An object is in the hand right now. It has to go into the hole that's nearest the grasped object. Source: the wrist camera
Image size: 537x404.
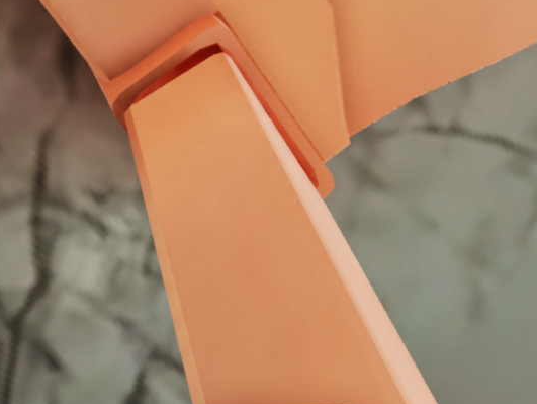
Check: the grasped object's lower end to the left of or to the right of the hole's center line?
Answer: left
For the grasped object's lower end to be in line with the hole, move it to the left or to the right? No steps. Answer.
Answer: right
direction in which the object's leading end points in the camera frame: [-0.12, -0.27, 0.96]
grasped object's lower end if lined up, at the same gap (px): (243, 169)
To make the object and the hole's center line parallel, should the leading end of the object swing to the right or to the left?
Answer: left
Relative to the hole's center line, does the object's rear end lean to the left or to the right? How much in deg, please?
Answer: left, 7°
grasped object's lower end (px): (228, 165)
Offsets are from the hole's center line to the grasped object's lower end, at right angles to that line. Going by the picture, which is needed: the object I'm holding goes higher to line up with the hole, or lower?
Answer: lower
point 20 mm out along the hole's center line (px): (265, 200)
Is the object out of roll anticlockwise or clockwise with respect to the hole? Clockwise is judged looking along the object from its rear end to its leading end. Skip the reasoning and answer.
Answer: clockwise
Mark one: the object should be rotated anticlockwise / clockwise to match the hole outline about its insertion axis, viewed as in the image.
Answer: anticlockwise
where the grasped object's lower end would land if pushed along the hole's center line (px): (213, 142)
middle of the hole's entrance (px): (227, 147)
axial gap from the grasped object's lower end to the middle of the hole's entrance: 9.0 mm
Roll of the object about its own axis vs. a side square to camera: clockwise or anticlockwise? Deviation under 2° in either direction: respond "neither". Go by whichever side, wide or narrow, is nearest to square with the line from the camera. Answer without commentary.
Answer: anticlockwise
